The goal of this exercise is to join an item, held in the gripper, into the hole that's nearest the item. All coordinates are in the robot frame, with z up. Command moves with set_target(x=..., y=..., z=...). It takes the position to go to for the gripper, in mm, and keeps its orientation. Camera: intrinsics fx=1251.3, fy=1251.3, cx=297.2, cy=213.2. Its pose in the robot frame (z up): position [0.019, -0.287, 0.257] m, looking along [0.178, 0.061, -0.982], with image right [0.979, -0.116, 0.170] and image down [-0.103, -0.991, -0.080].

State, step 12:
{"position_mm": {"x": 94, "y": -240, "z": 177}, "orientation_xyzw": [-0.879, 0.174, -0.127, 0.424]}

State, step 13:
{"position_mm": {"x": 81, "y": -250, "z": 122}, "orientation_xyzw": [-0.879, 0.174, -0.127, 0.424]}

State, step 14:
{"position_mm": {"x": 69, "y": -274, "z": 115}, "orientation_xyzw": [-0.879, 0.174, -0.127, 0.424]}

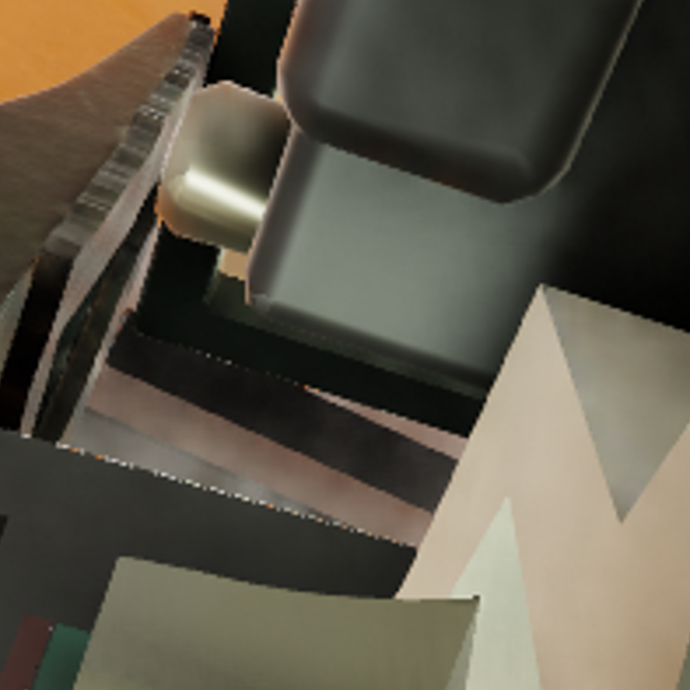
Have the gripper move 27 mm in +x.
set_target(x=96, y=-274, z=115)
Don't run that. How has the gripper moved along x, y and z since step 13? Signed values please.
{"x": -12, "y": -24, "z": -7}
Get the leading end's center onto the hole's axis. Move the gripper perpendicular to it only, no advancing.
set_target(x=69, y=-274, z=115)
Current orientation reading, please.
[-0.879, 0.174, -0.127, 0.424]
